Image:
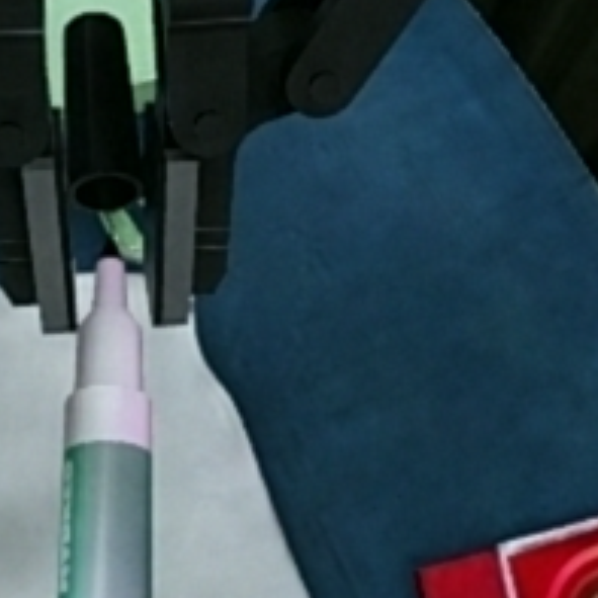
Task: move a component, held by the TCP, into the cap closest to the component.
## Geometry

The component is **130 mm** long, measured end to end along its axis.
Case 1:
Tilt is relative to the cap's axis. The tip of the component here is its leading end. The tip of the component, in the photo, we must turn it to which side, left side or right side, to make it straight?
left

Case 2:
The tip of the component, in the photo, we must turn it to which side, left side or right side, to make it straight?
left

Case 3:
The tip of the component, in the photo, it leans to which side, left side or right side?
right

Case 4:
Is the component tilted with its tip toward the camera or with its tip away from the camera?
It's tilted 6.8° with its tip away from the camera.

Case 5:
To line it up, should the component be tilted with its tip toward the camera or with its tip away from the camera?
Tilt it 6.8° with its tip toward the camera.
